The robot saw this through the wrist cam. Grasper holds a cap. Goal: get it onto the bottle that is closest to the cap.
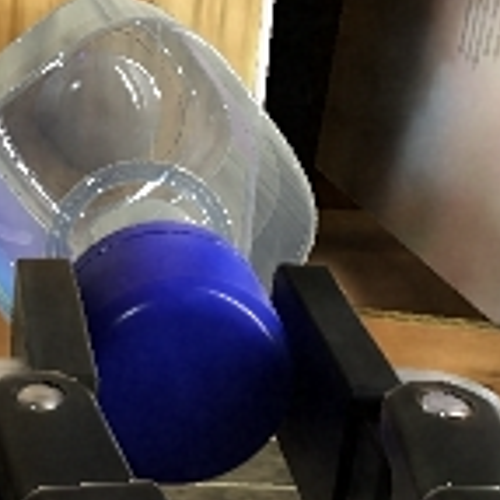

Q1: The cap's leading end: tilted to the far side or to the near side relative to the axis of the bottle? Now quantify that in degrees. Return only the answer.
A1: near side, 8 degrees

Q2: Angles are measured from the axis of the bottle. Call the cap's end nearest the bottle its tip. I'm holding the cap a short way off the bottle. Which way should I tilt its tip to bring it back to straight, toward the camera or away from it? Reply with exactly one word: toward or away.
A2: away

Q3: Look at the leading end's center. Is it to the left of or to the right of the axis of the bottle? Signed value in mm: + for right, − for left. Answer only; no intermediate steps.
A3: -0.4
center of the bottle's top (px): [150, 290]
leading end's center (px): [156, 320]
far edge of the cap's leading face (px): [182, 408]
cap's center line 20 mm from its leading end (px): [180, 387]
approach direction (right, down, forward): [0.02, -0.28, 0.96]
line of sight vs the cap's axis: 27 degrees
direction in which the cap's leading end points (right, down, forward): [-0.04, -0.40, 0.91]
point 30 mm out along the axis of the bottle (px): [170, 357]
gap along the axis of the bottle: 14.3 mm
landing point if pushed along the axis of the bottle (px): [147, 290]
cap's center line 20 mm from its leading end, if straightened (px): [171, 369]
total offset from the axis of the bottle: 0.4 mm
